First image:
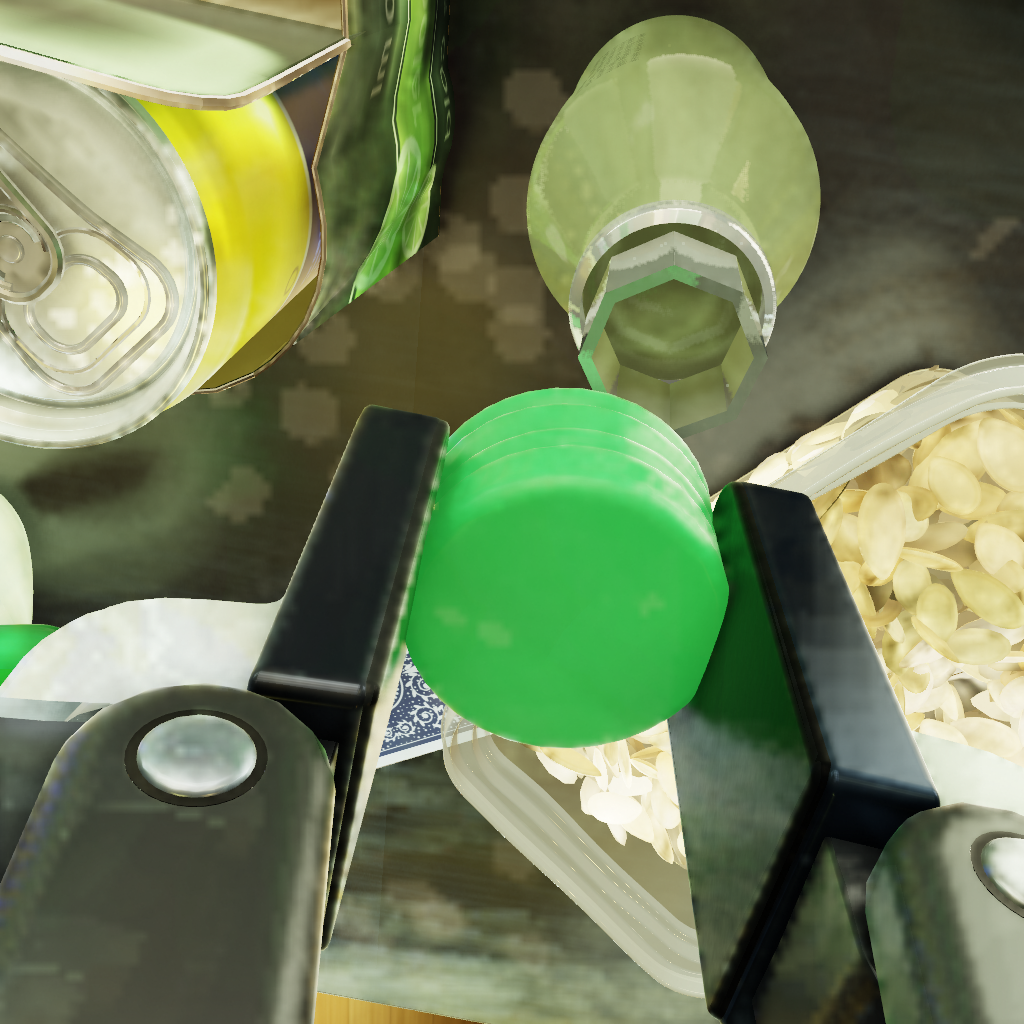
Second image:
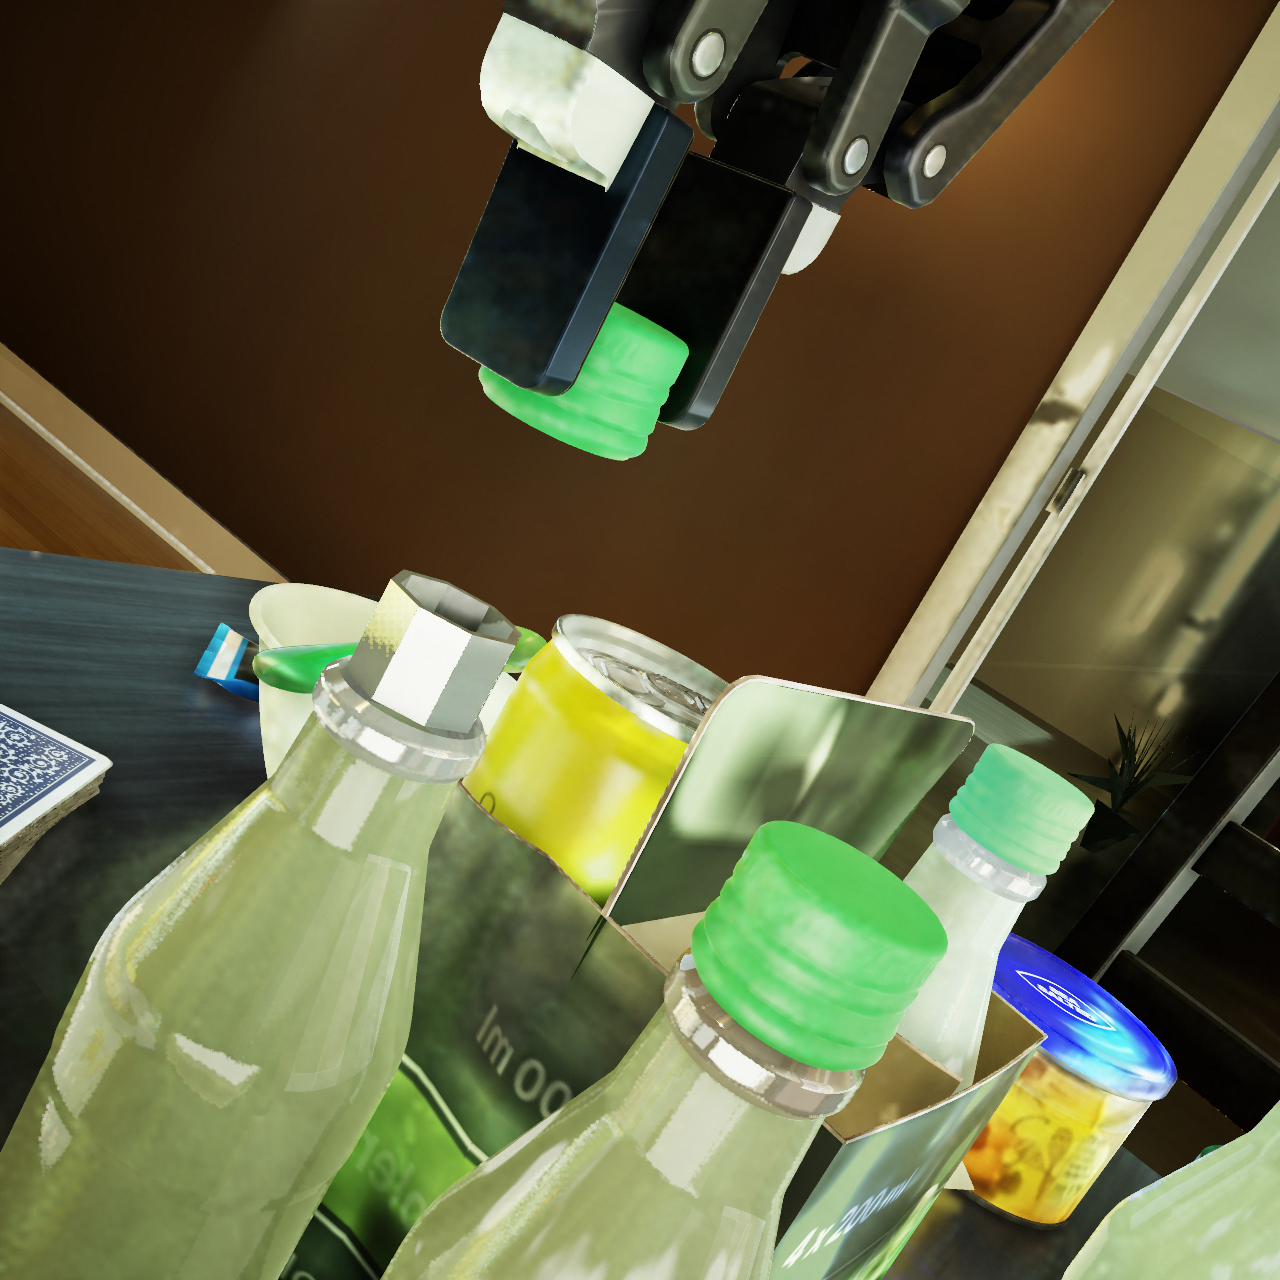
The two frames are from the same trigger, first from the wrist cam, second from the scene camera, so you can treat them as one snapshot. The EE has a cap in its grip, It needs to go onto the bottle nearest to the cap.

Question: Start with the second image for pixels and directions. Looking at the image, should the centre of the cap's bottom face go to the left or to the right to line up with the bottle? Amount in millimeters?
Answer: Left, 0.3 mm
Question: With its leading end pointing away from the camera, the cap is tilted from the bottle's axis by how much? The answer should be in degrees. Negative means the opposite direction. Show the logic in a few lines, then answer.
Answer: If it were straight, the cap would be seen about 85° from end-on
It's seen about 80° from end-on
Its rear end leans 85 - 80 = 5° nearer to the camera, so its leading end points further from the camera
=> 5
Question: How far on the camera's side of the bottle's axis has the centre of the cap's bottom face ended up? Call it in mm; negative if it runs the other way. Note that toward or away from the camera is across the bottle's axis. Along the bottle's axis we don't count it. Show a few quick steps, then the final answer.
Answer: The second image: leading end at (556, 423), bottle at (458, 606)
The first image: leading end at (564, 512), bottle at (671, 357)
Let g be the gap along the axis, d the offset away from the second image's camera, and s the offset to the right in the second image
s ≈ 0.3 mm
In the second image it looks 29.8 mm out along the axis: 0.97 g + 0.26 d = 29.8
In the first image it looks -9.7 mm across the axis (right is positive): -0.91 d - 0.42 s = -9.7
Solving: g = 27.9 mm, d = 10.5 mm
=> -10.5
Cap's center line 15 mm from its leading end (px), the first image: (563, 605)
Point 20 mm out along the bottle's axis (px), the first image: (672, 432)
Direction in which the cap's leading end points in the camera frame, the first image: [0.05, -0.49, 0.87]
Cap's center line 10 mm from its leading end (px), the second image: (586, 359)
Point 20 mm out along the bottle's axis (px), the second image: (523, 481)
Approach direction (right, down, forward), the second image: [-0.48, 0.85, 0.21]
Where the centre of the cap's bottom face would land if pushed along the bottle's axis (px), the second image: (469, 591)
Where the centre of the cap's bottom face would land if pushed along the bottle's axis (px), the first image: (585, 394)
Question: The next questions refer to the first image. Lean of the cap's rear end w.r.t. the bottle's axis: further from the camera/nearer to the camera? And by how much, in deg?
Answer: 0°
